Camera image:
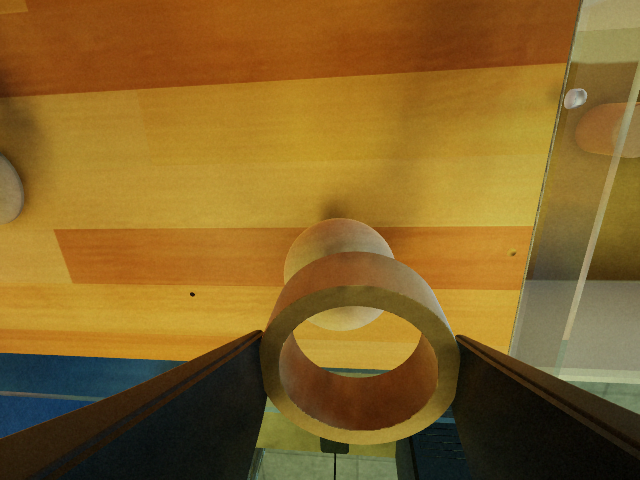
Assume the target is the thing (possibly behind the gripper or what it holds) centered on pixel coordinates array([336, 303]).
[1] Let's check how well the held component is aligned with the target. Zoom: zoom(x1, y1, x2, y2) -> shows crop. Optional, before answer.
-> zoom(260, 200, 490, 430)
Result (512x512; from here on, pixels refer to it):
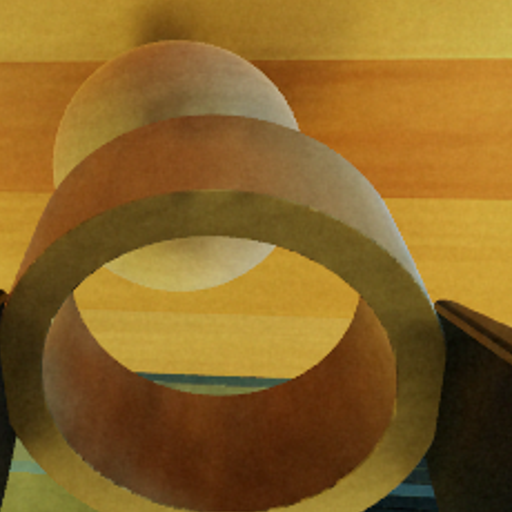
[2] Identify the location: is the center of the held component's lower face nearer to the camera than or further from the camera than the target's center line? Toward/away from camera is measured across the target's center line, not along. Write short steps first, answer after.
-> Leading end at (213, 283), target at (169, 229)
Gap along the axis ≈ 18.5 mm
Pushed straight on, it lands at (213, 200)
Its miss has a component of 32.6 px nearer to the camera
Scale that way ≈ 6.34 px/mm
Offset = 32.6 / 6.34 = 5.1 mm
Answer: Nearer
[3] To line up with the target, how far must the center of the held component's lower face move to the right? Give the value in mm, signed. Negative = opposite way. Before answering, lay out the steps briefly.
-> Leading end at (213, 283), target at (169, 229)
Gap along the axis ≈ 18.5 mm
Pushed straight on, it lands at (213, 200)
Its miss has a component of 41.9 px to the right
Scale that way ≈ 7.32 px/mm
Offset = 41.9 / 7.32 = 5.7 mm
Answer: -5.7
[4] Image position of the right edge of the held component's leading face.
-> (402, 297)
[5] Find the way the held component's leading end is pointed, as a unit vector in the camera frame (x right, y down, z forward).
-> [0.09, -0.36, 0.93]
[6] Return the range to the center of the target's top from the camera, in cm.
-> 10.0 cm
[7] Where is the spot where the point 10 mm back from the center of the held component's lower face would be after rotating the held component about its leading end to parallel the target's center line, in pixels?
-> (212, 345)
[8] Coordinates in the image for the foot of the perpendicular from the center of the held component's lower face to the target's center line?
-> (160, 316)
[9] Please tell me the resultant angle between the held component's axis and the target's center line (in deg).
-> 1
